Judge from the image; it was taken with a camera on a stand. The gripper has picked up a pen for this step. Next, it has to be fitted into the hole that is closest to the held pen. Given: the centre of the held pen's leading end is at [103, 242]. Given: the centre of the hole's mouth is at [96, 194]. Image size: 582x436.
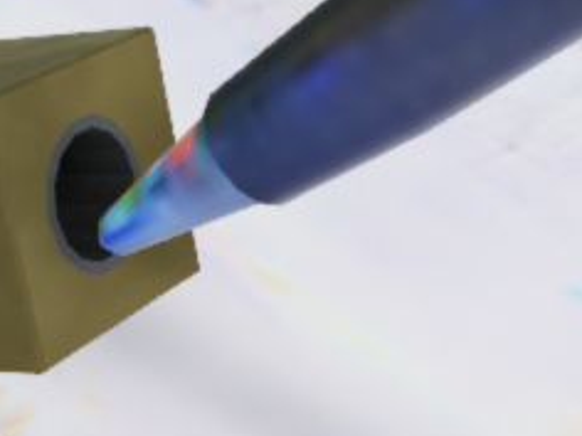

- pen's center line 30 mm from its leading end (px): [361, 72]
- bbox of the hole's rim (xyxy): [55, 127, 134, 262]
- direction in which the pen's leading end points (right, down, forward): [-0.61, 0.42, 0.67]
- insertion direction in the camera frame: [-0.79, 0.01, 0.61]
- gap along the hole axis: 0.0014 m
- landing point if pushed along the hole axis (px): [90, 242]
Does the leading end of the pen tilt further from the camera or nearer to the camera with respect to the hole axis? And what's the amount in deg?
further, 10°
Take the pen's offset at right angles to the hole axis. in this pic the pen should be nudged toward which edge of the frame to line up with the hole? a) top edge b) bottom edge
a
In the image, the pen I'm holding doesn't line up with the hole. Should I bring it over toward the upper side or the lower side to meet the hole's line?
upper
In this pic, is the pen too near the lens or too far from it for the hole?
Too near
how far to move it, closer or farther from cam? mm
farther, 0.9 mm
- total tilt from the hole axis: 26°
